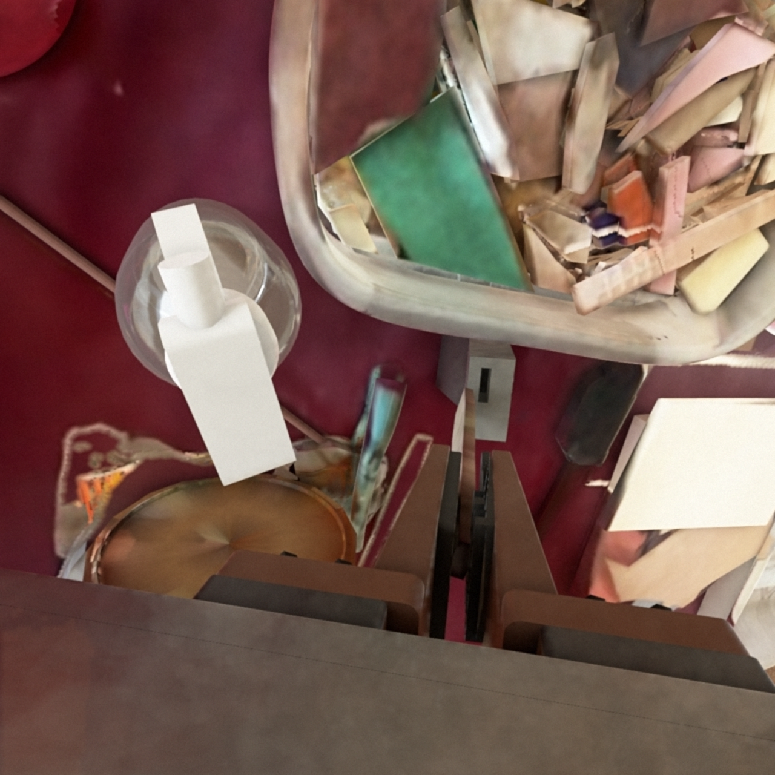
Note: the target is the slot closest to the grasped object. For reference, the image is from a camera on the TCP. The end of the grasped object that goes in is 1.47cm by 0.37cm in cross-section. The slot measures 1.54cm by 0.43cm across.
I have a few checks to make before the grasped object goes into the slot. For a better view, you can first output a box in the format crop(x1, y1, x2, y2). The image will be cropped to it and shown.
crop(410, 350, 540, 480)
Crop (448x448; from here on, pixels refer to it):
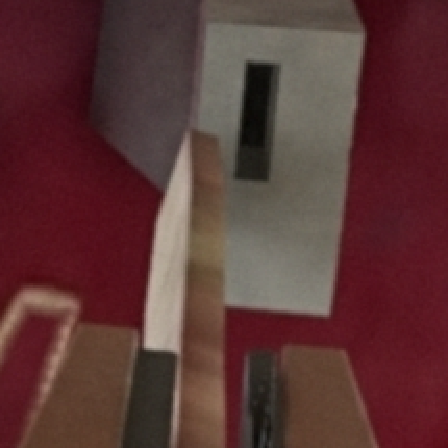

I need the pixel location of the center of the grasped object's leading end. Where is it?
(187, 178)

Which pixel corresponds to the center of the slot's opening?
(257, 122)

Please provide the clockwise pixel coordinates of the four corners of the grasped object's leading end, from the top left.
(188, 126), (218, 135), (186, 229), (157, 220)

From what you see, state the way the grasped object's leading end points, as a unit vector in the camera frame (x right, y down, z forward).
[0.15, -0.26, 0.95]

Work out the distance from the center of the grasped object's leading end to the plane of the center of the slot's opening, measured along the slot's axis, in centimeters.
0.67

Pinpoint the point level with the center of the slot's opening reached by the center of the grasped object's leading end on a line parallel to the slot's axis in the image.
(187, 162)

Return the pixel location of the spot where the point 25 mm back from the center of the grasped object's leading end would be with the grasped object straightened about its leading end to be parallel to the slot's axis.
(186, 246)

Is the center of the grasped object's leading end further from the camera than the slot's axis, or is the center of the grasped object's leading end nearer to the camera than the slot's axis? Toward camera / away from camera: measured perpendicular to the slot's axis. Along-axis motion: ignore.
further

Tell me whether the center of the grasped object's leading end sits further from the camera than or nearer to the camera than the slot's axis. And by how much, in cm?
0.48 cm further

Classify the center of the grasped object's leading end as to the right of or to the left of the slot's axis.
left

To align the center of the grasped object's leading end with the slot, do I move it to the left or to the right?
right

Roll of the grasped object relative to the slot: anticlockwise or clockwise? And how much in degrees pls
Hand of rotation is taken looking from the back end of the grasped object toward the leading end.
13° clockwise

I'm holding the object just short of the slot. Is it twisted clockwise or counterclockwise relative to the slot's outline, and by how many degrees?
Clockwise, 13 degrees.

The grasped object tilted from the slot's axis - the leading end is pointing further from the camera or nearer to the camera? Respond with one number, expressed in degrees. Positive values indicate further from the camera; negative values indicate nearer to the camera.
1

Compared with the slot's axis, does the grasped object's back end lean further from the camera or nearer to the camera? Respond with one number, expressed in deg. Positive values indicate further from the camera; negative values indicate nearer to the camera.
-1
